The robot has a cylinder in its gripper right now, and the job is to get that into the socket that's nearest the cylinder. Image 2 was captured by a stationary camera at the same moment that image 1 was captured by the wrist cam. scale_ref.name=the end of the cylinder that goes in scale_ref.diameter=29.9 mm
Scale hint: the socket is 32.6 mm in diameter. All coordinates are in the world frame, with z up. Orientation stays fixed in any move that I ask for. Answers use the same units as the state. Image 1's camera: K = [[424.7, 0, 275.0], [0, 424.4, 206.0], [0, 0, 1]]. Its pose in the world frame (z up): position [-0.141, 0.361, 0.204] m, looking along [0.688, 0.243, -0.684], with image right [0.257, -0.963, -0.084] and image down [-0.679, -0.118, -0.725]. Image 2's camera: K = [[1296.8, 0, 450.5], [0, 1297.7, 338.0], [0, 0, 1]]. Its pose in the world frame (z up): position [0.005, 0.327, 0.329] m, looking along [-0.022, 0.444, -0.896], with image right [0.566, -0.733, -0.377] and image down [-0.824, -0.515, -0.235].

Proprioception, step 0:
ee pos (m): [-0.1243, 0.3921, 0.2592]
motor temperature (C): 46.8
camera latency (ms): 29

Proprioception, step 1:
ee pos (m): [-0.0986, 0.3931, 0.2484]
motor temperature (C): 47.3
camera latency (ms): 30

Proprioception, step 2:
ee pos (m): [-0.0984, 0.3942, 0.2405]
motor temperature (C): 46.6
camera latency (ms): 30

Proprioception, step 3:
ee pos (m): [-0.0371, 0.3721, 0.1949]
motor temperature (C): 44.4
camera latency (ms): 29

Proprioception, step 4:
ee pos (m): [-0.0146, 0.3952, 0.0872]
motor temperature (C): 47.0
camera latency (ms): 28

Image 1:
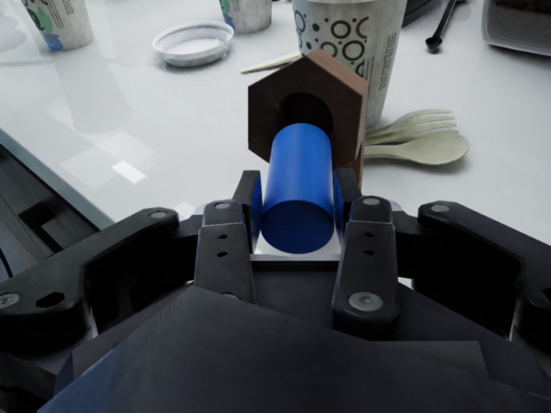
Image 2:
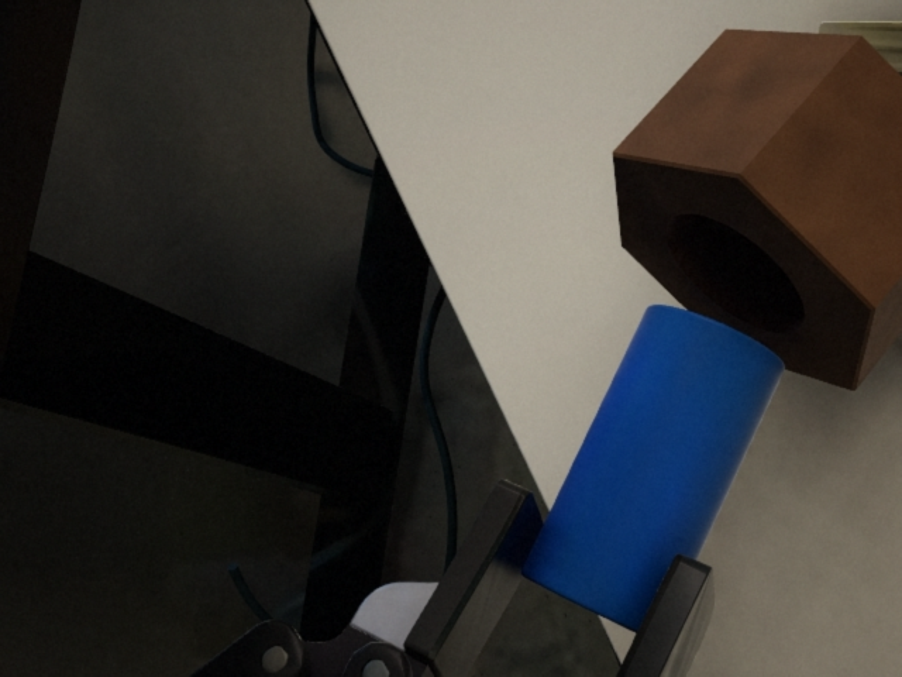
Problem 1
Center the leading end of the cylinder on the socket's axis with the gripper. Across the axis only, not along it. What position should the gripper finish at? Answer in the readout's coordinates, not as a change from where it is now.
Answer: [-0.0115, 0.3974, 0.0968]
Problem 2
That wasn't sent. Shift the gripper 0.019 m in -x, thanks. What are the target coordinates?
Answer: [-0.0336, 0.3952, 0.0872]
